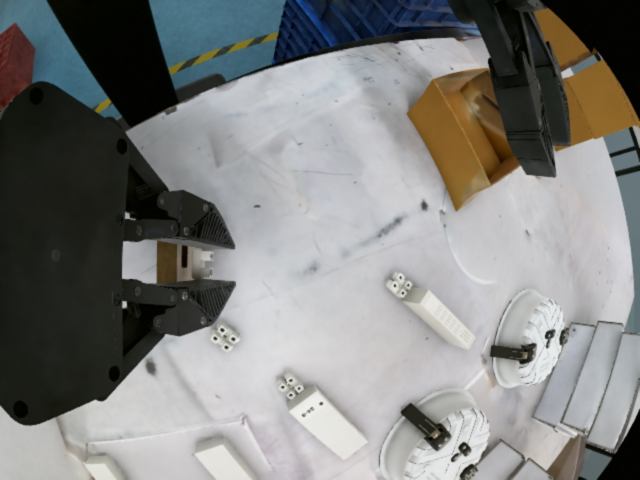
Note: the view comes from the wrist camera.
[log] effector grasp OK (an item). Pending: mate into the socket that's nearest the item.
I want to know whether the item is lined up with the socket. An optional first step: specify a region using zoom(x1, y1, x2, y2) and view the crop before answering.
zoom(130, 200, 250, 320)
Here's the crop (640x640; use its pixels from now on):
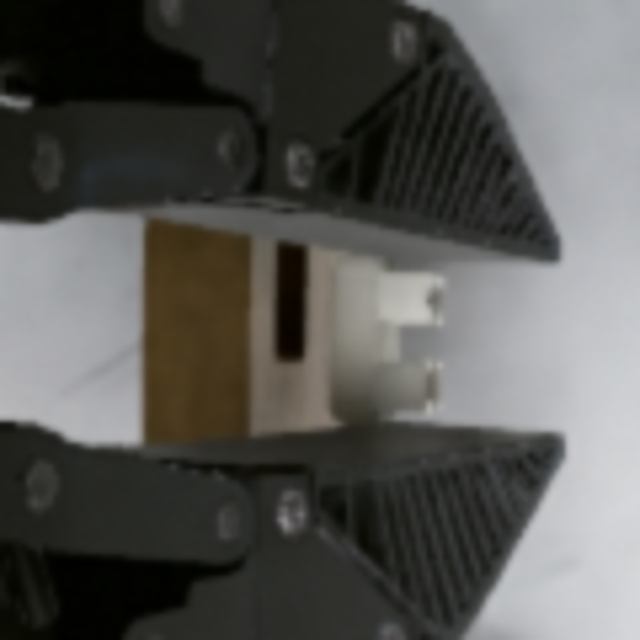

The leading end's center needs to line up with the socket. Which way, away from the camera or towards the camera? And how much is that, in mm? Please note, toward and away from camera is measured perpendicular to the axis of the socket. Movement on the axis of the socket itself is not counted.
Unclear from this view: somewhere between 15.0 mm towards and 0.0 mm. I'd look again from closer, or from another side.

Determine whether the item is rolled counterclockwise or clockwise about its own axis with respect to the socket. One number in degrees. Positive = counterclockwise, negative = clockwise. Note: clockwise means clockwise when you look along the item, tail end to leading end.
-1

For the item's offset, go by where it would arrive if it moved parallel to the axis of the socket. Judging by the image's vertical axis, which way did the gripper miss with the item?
Down

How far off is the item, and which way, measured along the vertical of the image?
9.3 mm toward the bottom
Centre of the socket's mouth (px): (292, 270)
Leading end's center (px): (338, 339)
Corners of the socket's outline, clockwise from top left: (278, 169), (310, 185), (306, 362), (273, 364)
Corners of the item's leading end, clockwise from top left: (328, 254), (351, 262), (348, 418), (324, 423)
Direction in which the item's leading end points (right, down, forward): [-0.97, -0.03, -0.25]
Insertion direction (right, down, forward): [-0.97, -0.02, -0.26]
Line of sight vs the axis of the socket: 77 degrees
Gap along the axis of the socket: 6.2 mm
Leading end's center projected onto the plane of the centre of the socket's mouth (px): (295, 338)
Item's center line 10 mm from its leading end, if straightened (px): (408, 341)
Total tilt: 1 degree
